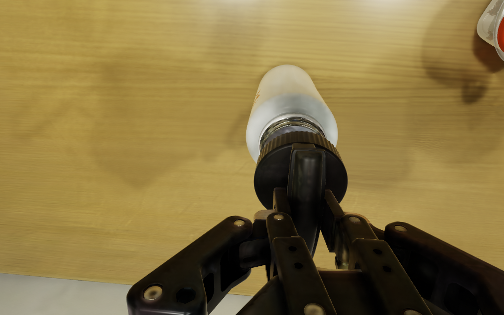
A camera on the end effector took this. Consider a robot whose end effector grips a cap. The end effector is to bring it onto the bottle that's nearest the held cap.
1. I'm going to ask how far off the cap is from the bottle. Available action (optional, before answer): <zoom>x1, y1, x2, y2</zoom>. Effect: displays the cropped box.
<zoom>190, 100, 380, 290</zoom>
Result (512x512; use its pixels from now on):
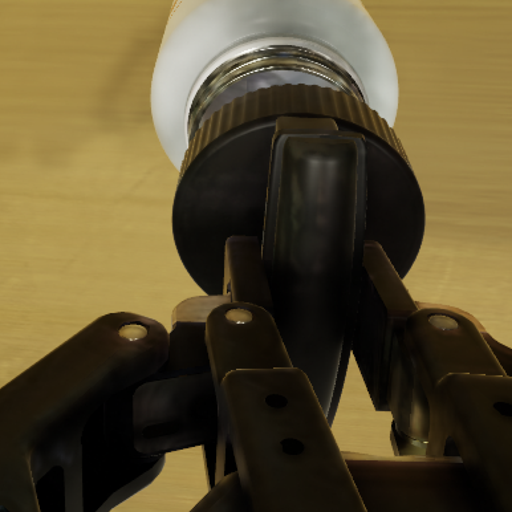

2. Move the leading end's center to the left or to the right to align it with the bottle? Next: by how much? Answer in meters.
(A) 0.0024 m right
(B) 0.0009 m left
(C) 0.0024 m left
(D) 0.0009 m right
C

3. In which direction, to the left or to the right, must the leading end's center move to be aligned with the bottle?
Left

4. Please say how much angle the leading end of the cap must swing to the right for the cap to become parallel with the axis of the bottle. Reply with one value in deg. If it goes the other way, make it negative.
-1

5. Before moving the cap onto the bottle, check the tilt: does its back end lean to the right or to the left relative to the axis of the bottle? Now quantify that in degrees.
Left, 1°

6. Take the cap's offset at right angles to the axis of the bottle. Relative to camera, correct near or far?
Near

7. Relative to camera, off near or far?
Far

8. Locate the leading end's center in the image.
[292, 188]

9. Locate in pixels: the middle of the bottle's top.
[279, 150]

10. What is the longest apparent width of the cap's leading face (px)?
230 px

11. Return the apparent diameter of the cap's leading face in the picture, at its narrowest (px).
198 px

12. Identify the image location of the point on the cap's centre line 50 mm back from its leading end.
[301, 292]

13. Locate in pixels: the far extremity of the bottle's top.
[289, 226]

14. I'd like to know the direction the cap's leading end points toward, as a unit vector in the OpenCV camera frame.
[0.11, -0.45, 0.89]

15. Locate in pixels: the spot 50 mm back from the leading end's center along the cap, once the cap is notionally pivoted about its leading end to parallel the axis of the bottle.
[306, 292]

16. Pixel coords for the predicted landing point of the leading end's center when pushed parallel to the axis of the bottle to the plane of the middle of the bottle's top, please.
[287, 157]
